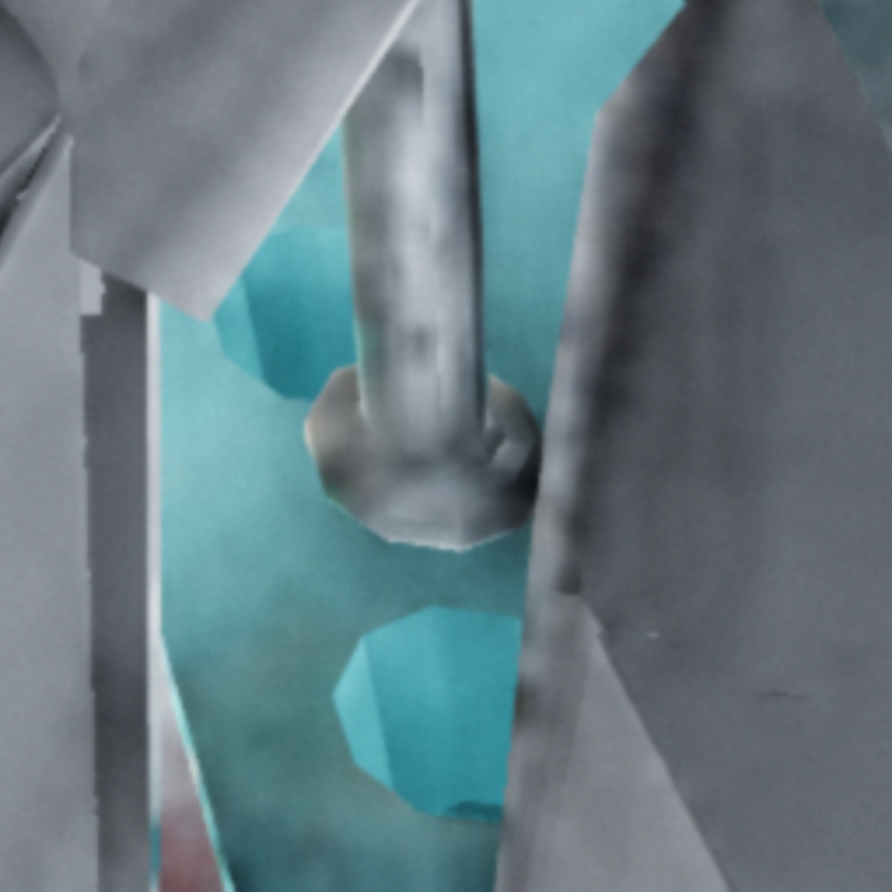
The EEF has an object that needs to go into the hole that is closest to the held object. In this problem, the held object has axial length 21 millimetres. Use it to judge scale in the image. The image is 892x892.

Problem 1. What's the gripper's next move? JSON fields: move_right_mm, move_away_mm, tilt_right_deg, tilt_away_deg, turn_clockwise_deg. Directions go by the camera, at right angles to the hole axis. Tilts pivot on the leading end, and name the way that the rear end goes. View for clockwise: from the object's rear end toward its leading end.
{"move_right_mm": 0.0, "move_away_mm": 0.1, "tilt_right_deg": -4, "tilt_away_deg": -8, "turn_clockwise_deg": 0}
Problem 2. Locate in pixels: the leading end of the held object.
[428, 469]
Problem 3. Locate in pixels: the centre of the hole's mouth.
[467, 712]
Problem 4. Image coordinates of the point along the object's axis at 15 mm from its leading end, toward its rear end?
[405, 89]
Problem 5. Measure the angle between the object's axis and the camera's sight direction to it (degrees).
46°
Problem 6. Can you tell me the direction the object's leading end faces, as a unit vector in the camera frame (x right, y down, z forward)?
[0.01, 0.75, 0.66]
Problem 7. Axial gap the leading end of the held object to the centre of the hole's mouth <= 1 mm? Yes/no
No
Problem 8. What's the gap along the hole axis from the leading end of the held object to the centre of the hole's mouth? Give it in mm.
13.6 mm
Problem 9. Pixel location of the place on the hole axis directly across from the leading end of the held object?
[427, 468]
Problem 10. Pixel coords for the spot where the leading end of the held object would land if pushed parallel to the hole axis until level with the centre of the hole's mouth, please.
[469, 713]
